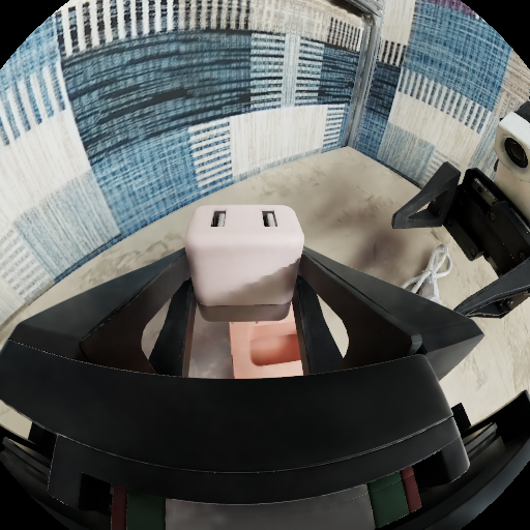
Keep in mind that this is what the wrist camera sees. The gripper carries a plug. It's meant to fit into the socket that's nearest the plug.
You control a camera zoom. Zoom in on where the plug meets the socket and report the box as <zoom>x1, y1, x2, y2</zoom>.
<zoom>100, 160, 370, 430</zoom>
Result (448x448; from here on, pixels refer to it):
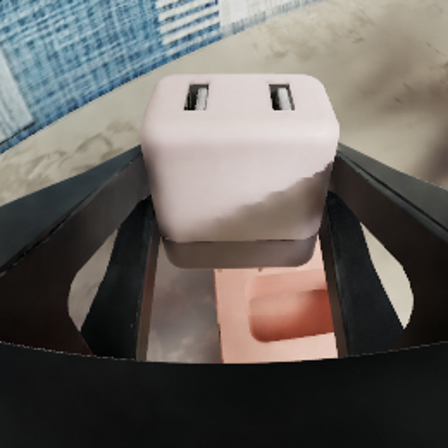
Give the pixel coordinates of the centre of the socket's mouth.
(300, 303)
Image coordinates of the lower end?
(239, 266)
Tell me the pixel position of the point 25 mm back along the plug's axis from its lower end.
(239, 213)
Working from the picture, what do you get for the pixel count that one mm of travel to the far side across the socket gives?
2.3
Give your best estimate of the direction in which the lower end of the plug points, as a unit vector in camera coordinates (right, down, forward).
[-0.06, 0.75, 0.65]
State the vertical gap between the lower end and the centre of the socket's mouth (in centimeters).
3.54
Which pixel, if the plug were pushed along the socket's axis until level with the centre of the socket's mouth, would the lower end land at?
(242, 299)
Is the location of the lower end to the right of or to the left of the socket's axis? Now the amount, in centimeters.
2.35 cm left
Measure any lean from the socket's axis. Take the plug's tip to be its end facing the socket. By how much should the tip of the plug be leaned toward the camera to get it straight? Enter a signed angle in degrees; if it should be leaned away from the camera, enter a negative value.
-12°
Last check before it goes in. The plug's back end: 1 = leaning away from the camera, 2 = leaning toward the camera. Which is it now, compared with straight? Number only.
1
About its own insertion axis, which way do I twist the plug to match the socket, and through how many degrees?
Counterclockwise, through 4 degrees.
